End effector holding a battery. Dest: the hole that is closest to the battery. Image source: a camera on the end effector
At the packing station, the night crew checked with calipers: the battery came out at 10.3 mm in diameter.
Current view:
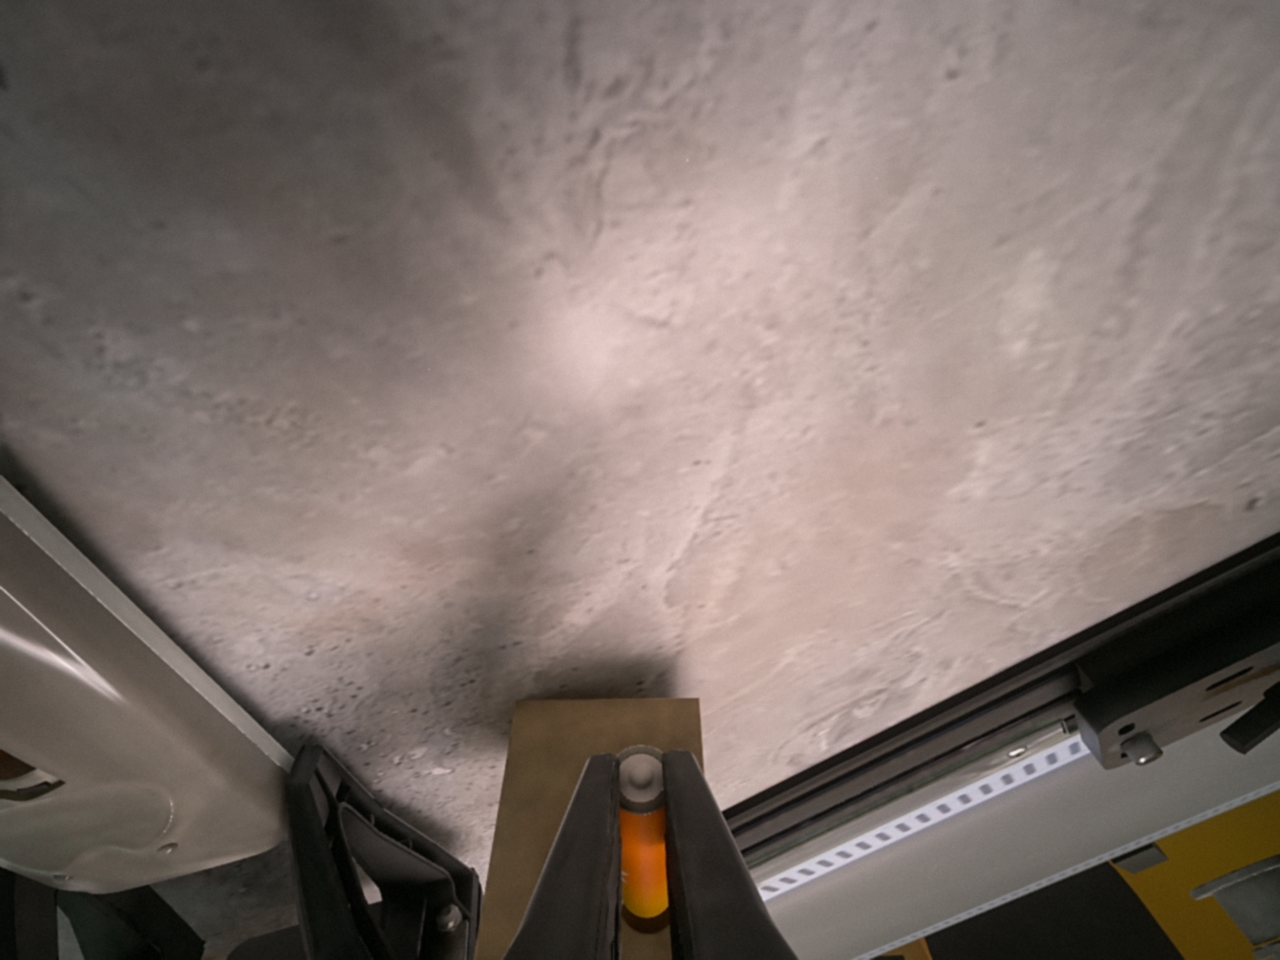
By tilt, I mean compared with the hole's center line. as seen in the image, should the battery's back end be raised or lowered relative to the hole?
it should be lowered.
